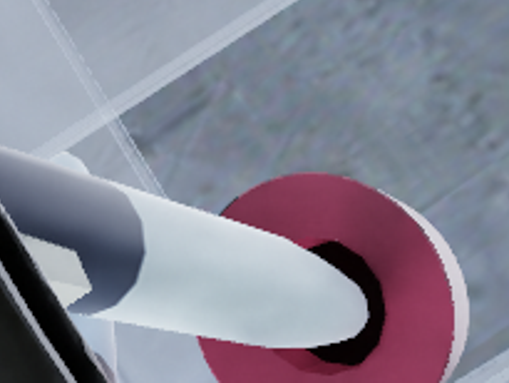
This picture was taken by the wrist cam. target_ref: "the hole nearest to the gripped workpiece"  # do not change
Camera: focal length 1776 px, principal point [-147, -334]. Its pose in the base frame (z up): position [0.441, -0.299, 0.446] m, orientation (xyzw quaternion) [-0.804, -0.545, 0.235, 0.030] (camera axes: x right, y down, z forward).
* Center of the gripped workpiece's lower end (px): [356, 313]
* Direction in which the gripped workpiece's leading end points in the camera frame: [0.52, 0.36, 0.78]
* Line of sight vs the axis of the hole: 6°

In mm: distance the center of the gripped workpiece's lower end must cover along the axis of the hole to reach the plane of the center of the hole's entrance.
Can't tell exactly when looking along the axis: about 0 to 6 mm. A look from the side would help.
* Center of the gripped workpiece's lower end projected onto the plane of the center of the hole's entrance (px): [357, 312]
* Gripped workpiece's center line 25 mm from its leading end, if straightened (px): [333, 317]

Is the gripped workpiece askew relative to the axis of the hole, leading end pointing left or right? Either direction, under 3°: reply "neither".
Right

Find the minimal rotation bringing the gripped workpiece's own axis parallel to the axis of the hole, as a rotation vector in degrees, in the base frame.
[-9, 8, 0]

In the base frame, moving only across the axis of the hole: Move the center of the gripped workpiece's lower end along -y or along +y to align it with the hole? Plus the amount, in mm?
4 mm -y

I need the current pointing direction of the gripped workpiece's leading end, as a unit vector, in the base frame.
[0.14, 0.16, -0.98]

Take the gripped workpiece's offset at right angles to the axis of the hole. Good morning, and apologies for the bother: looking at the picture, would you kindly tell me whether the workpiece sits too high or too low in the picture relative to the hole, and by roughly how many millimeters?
Too low, by 1 mm

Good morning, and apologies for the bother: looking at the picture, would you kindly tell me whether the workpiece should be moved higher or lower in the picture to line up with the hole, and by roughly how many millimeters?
Higher, by 1 mm

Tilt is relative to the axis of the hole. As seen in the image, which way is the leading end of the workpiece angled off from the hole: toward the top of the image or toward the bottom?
bottom

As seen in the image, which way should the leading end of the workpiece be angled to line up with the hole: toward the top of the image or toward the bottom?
top
